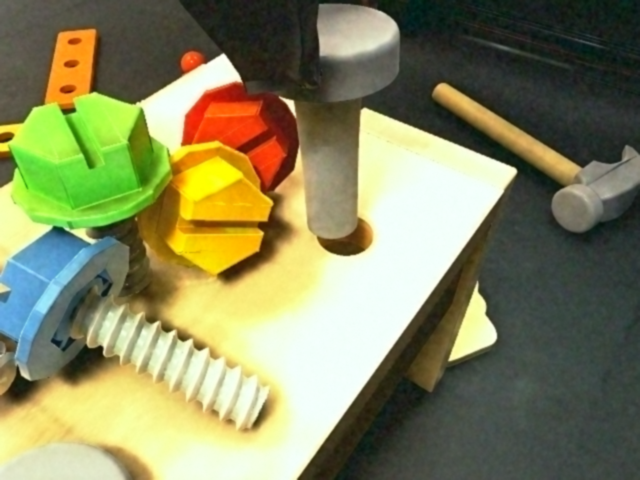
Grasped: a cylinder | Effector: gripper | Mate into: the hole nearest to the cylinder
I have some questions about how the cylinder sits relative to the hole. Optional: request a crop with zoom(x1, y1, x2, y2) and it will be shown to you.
zoom(160, 40, 440, 320)
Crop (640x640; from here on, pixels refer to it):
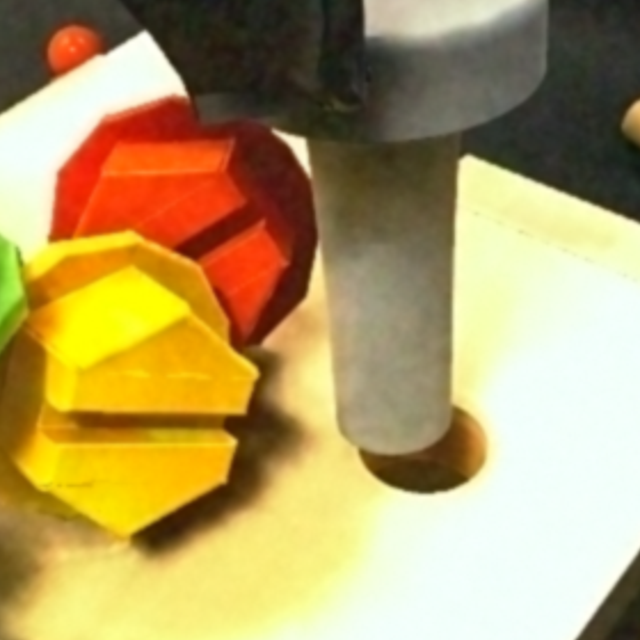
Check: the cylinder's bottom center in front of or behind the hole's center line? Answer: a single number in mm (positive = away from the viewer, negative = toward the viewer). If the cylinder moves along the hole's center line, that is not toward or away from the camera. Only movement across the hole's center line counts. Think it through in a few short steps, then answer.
Bottom at (393, 419), hole at (423, 444)
Gap along the axis ≈ 3.4 mm
Pushed straight in, it lands at (393, 438)
Its miss has a component of 3.9 px away from the viewer
Scale that way ≈ 5.85 px/mm
Offset = 3.9 / 5.85 = 0.7 mm
So: 0.7
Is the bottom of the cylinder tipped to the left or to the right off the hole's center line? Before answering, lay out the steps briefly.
Bottom at (393, 419)
50 mm back along its center line: (378, 21)
If it were straight, that would be at (408, 48)
The difference has a component of 32.5 px to the left
At about 10.44 px/mm, that's 32.5 / 10.44 = 3.1 mm
Its top leans asin(3.1 / 50) = 4° that way, so its bottom points to the right
So: right
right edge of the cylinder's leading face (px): (451, 419)
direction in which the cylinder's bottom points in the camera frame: [0.04, 0.76, 0.65]
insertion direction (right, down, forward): [-0.01, 0.68, 0.73]
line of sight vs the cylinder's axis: 51°
